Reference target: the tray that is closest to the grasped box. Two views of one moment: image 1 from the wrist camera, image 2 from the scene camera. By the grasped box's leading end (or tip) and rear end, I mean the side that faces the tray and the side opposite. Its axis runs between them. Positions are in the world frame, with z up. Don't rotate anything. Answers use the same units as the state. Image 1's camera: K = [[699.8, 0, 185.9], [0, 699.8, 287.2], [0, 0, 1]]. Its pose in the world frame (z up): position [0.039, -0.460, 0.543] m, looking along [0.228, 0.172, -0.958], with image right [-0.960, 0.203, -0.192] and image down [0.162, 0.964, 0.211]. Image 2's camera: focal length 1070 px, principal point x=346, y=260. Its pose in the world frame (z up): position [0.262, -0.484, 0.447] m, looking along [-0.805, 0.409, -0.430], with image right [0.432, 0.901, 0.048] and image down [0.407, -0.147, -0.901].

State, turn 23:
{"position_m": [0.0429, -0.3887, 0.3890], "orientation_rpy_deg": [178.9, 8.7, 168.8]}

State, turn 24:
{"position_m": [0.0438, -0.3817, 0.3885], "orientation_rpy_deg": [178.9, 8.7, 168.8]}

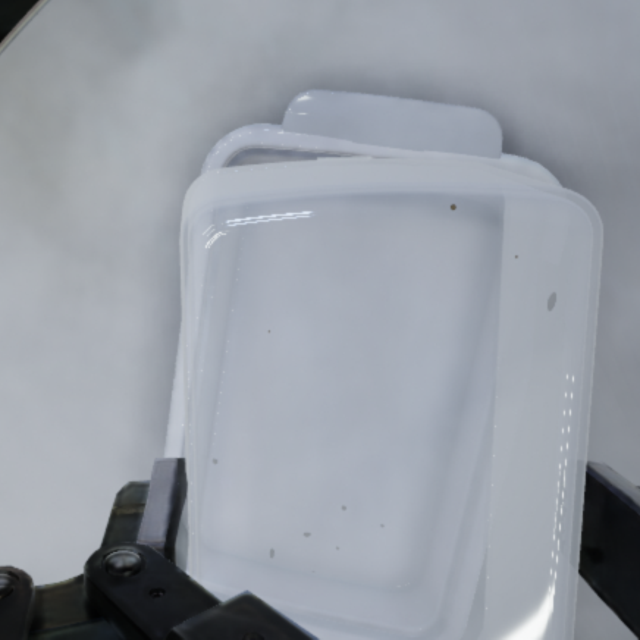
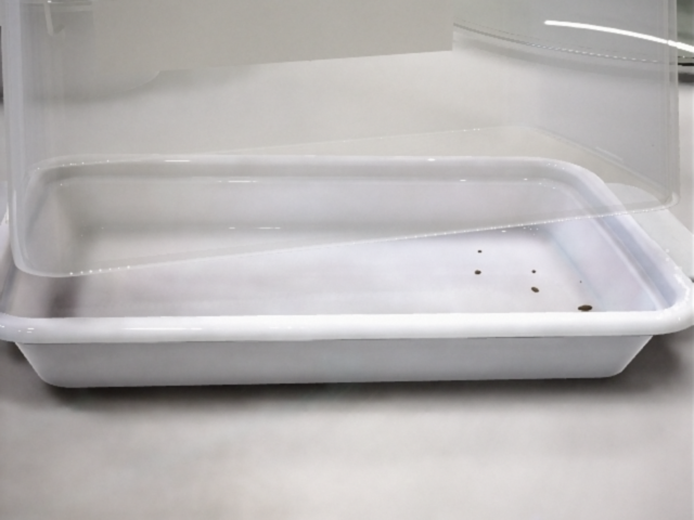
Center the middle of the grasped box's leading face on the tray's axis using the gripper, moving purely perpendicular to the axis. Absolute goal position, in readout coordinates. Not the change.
[0.0446, -0.3816, 0.3885]

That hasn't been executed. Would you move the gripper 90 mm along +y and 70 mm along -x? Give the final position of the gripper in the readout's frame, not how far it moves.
[-0.0262, -0.2917, 0.3885]
